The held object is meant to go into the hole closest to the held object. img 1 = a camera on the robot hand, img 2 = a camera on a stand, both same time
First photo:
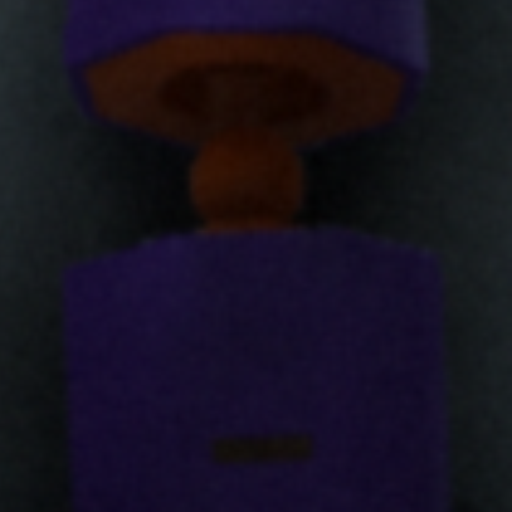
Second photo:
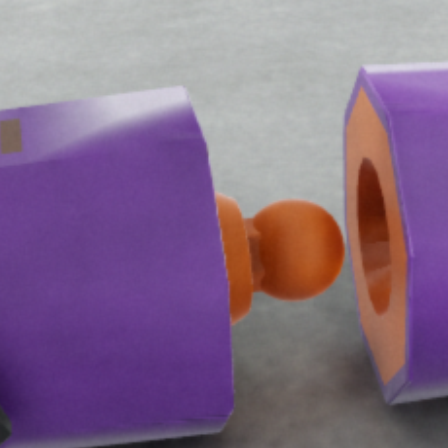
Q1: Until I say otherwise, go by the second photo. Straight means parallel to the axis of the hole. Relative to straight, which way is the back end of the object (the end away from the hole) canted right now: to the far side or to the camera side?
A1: Camera side
